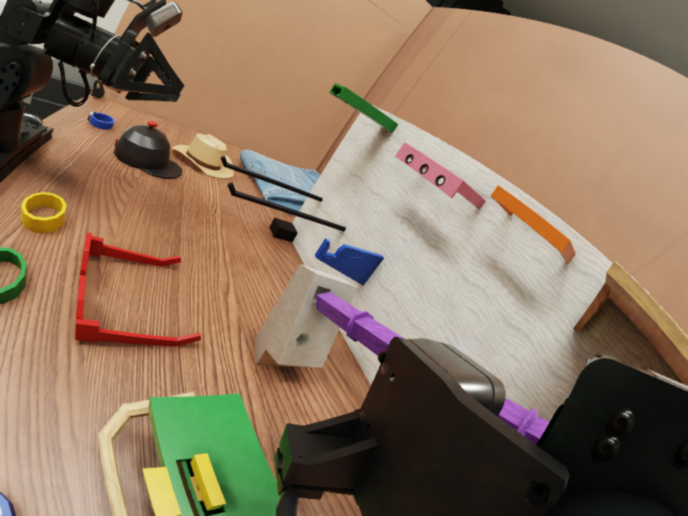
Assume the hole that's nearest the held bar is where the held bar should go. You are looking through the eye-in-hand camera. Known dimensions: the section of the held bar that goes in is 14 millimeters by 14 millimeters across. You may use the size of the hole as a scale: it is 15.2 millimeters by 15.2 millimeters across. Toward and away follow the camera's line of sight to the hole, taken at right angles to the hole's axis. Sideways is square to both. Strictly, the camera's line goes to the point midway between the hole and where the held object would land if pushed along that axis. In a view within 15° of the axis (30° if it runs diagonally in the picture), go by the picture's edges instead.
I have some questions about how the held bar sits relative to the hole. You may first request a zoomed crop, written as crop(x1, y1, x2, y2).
crop(280, 250, 380, 350)
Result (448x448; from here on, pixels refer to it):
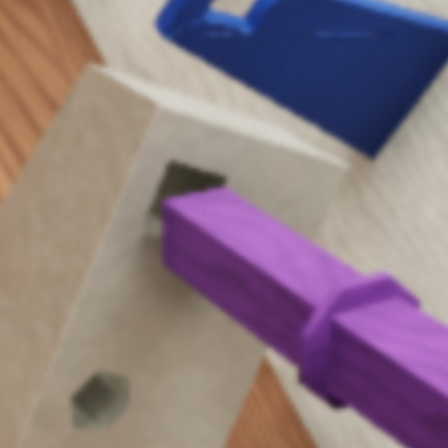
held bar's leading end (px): [193, 225]
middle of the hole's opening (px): [184, 204]
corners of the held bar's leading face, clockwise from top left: [161, 199], [225, 186], [224, 251], [162, 265]
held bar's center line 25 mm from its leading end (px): [262, 274]
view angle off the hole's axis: 40°
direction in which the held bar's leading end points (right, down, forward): [-0.55, -0.24, 0.80]
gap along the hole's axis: 3.3 mm
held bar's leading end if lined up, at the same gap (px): [193, 210]
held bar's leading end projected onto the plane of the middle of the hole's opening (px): [184, 219]
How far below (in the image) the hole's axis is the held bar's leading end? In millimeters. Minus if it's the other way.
2.5
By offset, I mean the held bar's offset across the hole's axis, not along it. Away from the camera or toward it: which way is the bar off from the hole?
away
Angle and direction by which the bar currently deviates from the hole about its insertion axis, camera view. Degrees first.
26° counterclockwise
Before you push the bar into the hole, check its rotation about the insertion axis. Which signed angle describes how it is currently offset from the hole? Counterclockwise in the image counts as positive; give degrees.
+26°
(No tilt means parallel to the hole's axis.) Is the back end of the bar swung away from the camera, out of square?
No
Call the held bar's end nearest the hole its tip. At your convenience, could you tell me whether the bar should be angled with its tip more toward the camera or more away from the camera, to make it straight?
Toward
